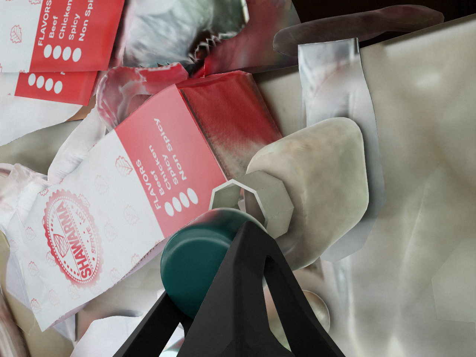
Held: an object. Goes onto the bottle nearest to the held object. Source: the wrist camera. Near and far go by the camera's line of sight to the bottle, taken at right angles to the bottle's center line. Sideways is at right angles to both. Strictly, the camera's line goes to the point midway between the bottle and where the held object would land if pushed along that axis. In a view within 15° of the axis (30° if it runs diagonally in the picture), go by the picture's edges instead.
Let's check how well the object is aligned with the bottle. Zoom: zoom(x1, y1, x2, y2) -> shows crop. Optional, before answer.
zoom(130, 110, 340, 320)
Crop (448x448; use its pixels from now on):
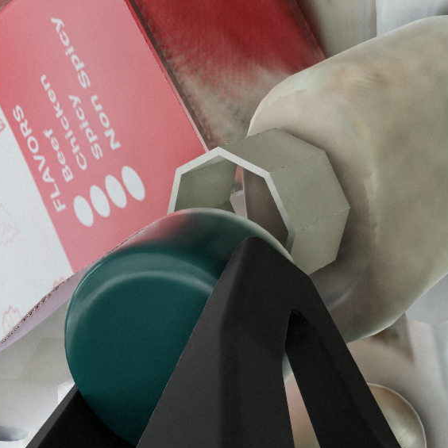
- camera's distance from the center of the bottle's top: 18.6 cm
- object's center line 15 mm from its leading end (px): [178, 340]
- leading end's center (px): [212, 305]
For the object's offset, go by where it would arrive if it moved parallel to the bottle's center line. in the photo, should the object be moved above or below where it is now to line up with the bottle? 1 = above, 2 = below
1
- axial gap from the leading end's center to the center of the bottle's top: 11 mm
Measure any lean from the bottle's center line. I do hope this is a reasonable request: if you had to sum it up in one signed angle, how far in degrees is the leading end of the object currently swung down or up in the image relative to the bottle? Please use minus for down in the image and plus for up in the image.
+9°
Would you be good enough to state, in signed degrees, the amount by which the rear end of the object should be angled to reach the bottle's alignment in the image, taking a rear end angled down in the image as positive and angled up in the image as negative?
-9°
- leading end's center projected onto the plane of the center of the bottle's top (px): [250, 286]
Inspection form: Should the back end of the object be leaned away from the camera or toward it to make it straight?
The back end should be leaned 16° away from the camera.
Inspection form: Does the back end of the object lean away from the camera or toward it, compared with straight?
The back end leans 16° toward the camera.
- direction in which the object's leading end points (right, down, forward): [0.34, -0.22, 0.91]
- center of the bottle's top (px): [227, 227]
